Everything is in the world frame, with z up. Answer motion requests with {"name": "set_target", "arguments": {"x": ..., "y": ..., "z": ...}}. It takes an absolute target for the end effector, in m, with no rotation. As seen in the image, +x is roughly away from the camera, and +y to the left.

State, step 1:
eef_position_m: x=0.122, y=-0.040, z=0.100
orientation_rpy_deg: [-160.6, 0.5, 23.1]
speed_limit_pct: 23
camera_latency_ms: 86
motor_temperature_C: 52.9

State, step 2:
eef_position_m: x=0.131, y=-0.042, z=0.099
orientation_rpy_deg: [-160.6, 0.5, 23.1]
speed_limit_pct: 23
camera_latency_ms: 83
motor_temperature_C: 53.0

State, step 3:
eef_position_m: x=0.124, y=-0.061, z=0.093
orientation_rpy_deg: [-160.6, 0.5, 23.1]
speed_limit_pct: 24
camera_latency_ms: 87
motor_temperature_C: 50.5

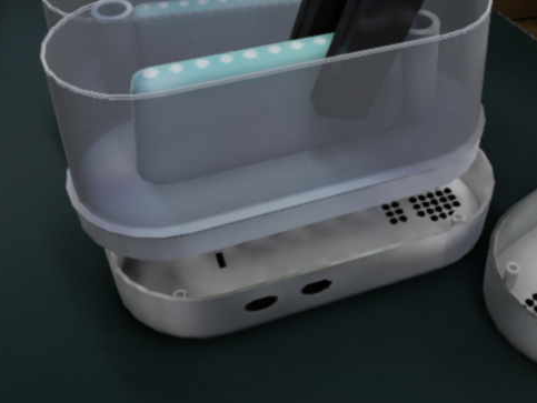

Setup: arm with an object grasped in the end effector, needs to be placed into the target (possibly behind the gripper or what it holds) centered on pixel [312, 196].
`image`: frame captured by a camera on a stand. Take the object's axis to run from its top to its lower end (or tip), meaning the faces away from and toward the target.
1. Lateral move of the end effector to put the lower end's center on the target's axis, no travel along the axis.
{"name": "set_target", "arguments": {"x": 0.126, "y": -0.070, "z": 0.093}}
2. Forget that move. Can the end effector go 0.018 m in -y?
{"name": "set_target", "arguments": {"x": 0.124, "y": -0.079, "z": 0.093}}
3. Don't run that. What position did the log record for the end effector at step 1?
x=0.122, y=-0.040, z=0.100
